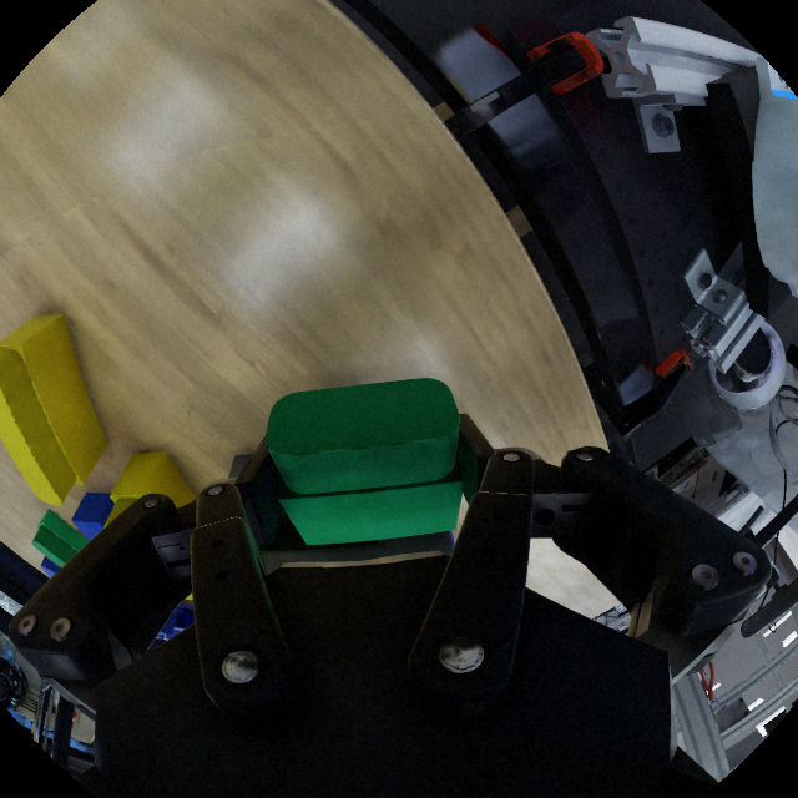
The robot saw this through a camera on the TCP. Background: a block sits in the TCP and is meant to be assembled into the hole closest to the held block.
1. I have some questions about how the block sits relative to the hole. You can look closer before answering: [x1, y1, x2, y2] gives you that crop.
[60, 210, 530, 680]
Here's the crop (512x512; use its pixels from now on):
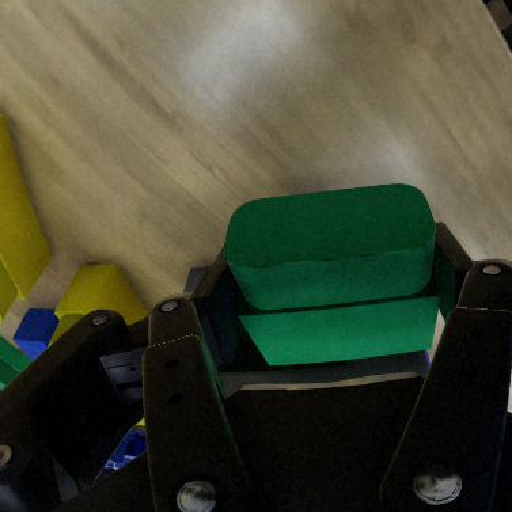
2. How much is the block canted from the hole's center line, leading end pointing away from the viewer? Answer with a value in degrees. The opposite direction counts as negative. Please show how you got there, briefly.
If it were straight, the block would be seen about 38° from end-on
It's seen about 30° from end-on
Its back end leans 38 - 30 = 8° toward the viewer, so its leading end points away from the viewer
=> 8
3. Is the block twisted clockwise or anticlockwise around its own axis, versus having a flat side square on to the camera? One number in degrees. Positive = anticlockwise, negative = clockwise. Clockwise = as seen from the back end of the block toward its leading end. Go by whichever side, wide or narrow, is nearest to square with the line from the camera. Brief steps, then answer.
Across its leading end, its midline runs from [269, 331] to [424, 314]
Square to the camera, that would run from [269, 337] to [422, 308]
So it's rolled about 6° clockwise
=> -6
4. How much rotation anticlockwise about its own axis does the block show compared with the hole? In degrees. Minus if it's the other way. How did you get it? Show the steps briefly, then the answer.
Across its leading end, its midline runs from [269, 331] to [424, 314]
Matched to the hole, that would run from [269, 332] to [424, 314]
So it's rolled about 1° clockwise
=> -1
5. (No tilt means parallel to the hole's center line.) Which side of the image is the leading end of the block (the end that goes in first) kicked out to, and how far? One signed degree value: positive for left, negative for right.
-3°
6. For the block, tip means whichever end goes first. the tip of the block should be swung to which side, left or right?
left
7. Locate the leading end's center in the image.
[346, 324]
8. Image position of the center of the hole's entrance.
[269, 339]
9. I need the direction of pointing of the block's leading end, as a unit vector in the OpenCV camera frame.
[0.05, 0.74, 0.67]
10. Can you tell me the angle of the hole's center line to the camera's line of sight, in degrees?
38
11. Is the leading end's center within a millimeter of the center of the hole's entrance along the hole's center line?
No
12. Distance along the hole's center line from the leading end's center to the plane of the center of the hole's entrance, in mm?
9.1 mm
